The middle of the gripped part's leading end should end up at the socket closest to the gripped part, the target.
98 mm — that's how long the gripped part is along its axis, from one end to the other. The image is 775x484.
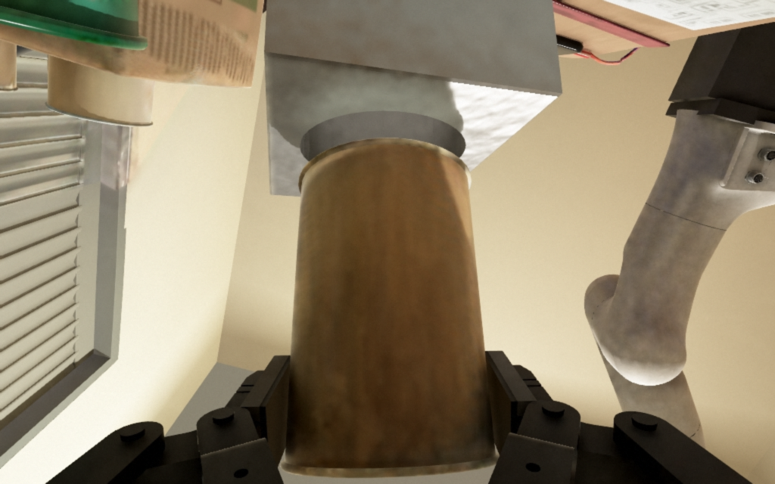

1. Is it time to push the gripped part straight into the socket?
Not yet. Swing the gripped part's rear end 9° away from the viewer, pivoting on its leading end. Shift the gripped part 0.6 mm to the left and 5.2 mm away from the viewer. Then push it straight in.
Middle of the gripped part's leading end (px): (385, 185)
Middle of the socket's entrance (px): (383, 151)
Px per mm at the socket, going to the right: 2.4
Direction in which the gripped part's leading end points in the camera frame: [-0.03, -0.93, 0.36]
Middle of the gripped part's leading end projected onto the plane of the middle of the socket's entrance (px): (384, 146)
